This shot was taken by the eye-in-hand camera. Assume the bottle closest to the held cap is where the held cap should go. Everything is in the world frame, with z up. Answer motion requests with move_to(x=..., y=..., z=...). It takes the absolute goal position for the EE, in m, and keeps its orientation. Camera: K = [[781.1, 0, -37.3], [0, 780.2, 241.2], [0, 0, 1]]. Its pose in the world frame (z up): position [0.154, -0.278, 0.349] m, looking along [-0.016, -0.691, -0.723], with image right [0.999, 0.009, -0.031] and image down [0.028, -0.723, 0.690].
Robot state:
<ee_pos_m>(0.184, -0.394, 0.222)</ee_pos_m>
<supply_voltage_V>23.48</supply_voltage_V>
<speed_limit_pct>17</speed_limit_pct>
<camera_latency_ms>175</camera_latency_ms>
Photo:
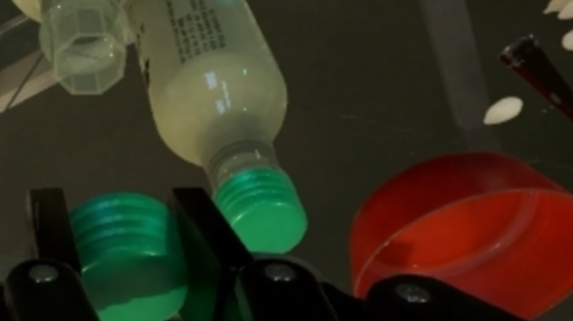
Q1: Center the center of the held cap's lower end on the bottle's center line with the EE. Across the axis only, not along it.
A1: move_to(x=0.183, y=-0.389, z=0.222)
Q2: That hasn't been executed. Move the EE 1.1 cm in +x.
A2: move_to(x=0.195, y=-0.394, z=0.222)
